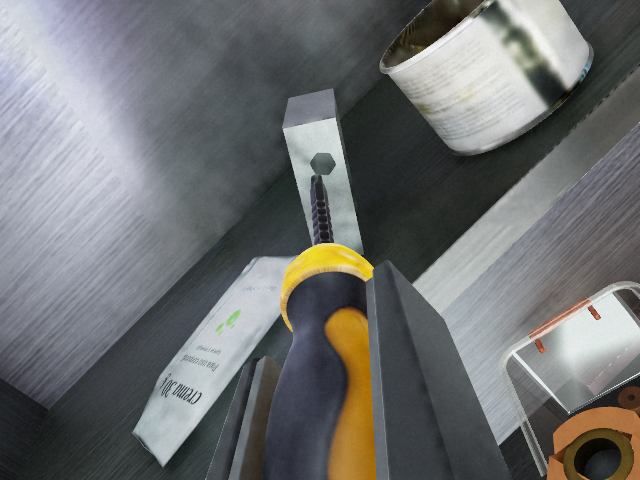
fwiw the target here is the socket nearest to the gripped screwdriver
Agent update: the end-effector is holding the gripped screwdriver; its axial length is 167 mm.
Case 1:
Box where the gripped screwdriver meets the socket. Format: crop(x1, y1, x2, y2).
crop(280, 120, 380, 220)
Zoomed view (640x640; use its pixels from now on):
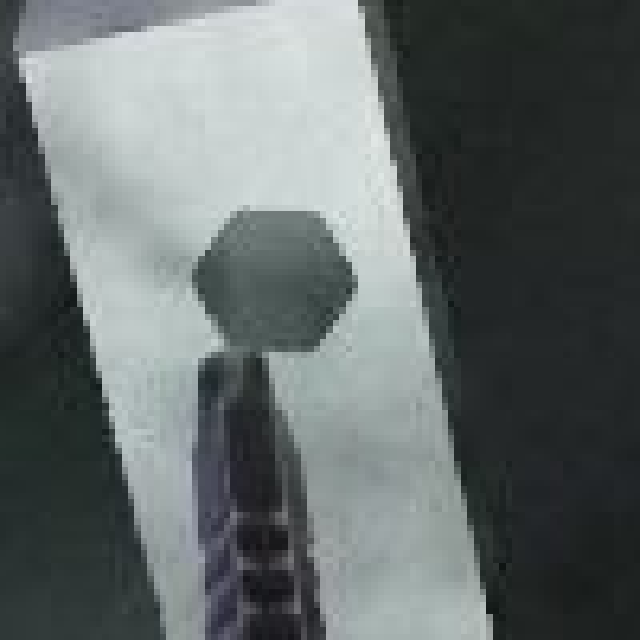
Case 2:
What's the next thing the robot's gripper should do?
Swing the gripped screwdriver's back end 3 degrees left and 4 degrees towards the camera, pivoting on its leading end. Shift the gripped screwdriver 2 mm right and 3 mm towards the camera. Then push it straight in.
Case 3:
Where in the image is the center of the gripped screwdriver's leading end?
(234, 353)
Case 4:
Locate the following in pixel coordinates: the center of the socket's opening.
(274, 281)
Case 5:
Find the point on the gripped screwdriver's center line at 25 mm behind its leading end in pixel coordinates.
(257, 551)
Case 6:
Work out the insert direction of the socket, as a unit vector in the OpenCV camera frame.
[0.00, -0.46, 0.89]
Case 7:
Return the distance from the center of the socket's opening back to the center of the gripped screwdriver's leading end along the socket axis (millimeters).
5 mm
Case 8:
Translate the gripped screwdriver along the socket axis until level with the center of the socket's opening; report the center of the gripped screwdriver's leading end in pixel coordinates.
(234, 325)
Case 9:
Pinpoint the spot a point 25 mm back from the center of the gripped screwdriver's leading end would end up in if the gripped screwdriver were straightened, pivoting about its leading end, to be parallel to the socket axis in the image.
(231, 523)
